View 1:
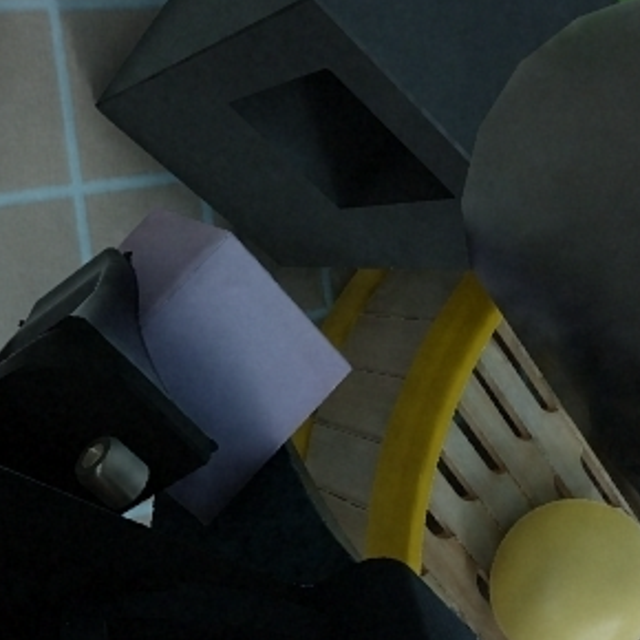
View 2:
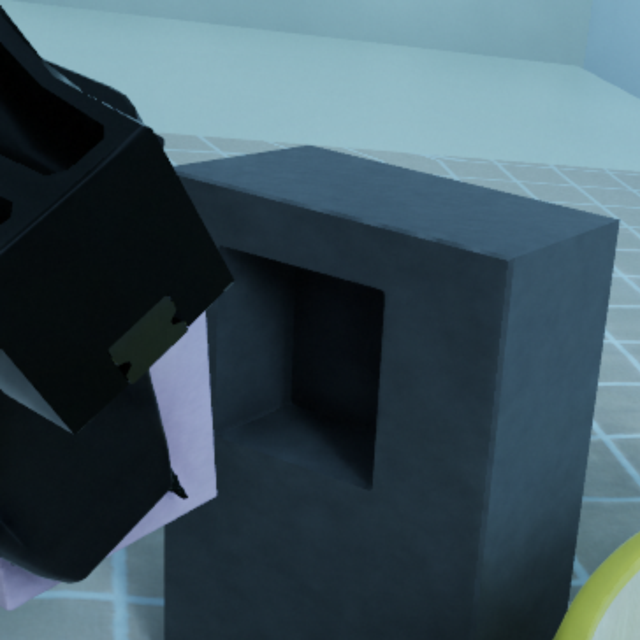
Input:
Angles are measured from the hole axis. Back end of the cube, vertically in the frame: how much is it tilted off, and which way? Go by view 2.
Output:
3°, down
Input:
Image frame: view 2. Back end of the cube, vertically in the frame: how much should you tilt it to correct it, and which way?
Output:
3°, up
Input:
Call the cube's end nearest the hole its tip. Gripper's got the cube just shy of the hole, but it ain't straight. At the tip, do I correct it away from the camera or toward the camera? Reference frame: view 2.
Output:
Away
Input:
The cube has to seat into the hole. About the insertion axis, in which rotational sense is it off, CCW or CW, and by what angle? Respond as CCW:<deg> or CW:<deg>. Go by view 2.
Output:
CW:4
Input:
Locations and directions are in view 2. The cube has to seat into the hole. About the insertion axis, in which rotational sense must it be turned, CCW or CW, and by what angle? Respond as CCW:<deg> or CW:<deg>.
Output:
CCW:4
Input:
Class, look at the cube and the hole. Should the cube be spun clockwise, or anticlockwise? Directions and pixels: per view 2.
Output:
anticlockwise
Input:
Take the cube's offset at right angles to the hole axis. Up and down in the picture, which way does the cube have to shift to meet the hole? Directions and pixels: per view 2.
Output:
Down
